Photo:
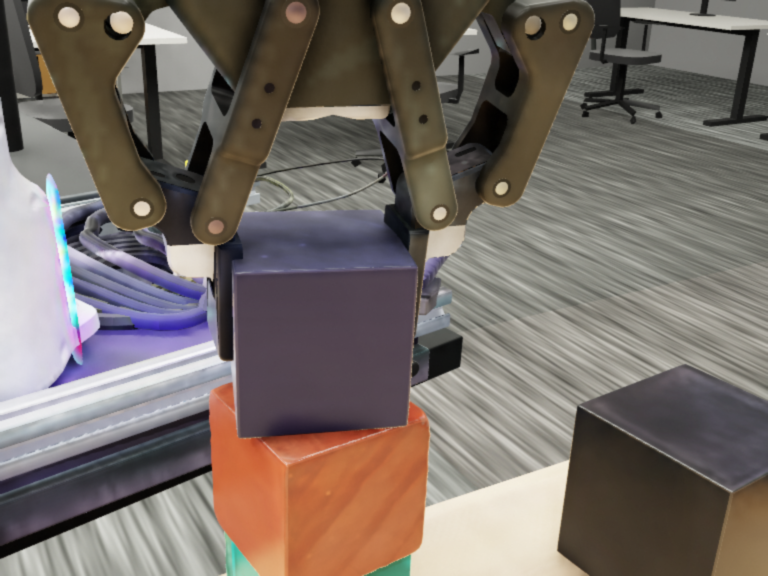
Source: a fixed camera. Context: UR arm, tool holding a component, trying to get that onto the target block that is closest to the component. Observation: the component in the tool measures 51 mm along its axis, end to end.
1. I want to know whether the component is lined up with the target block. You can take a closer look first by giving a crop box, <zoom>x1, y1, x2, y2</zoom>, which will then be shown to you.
<zoom>90, 136, 530, 576</zoom>
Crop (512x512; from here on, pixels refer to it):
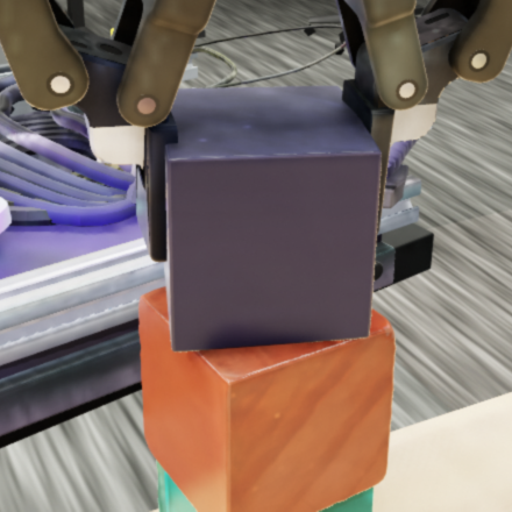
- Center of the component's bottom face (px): (260, 295)
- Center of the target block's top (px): (264, 308)
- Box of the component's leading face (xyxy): [162, 248, 370, 354]
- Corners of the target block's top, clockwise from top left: (137, 292), (290, 249), (397, 324), (231, 383)
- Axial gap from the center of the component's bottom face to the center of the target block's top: 0.9 mm
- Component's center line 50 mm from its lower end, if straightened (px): (260, 118)
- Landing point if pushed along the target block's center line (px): (260, 298)
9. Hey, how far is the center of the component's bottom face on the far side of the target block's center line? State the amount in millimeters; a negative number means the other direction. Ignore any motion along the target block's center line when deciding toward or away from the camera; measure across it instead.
+5.0
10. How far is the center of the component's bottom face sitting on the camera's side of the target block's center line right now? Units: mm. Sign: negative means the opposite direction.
-5.0
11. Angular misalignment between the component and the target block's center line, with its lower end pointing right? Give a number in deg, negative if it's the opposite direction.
-1
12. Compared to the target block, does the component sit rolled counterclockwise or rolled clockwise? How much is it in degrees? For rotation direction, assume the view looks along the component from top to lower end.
Clockwise, 24 degrees
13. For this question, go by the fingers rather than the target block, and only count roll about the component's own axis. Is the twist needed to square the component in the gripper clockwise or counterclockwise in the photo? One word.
counterclockwise
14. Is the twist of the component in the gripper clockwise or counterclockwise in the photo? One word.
clockwise
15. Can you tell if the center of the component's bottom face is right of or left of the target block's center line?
Left
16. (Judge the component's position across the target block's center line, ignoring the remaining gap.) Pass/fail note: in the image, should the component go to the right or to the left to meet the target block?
To the right
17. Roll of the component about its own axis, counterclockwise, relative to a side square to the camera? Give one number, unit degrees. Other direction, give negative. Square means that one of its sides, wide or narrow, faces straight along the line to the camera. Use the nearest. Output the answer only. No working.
+8
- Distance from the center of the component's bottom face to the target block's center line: 5.1 mm
